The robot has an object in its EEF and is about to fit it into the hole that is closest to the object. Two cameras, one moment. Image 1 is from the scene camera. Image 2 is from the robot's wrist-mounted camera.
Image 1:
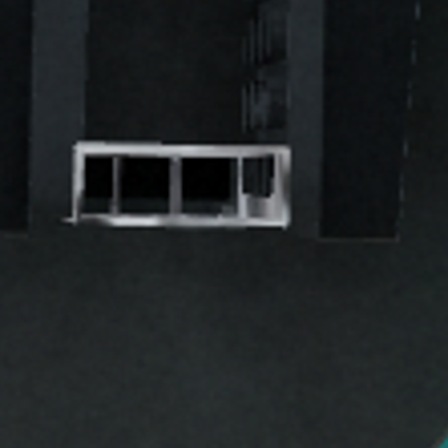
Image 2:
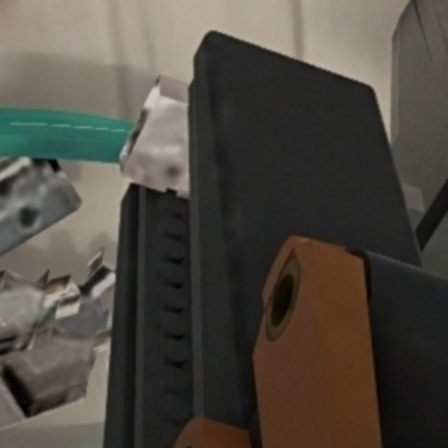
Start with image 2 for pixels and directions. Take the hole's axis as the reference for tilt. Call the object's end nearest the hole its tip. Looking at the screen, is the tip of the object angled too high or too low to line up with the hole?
Too high

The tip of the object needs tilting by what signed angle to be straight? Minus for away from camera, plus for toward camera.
+3°
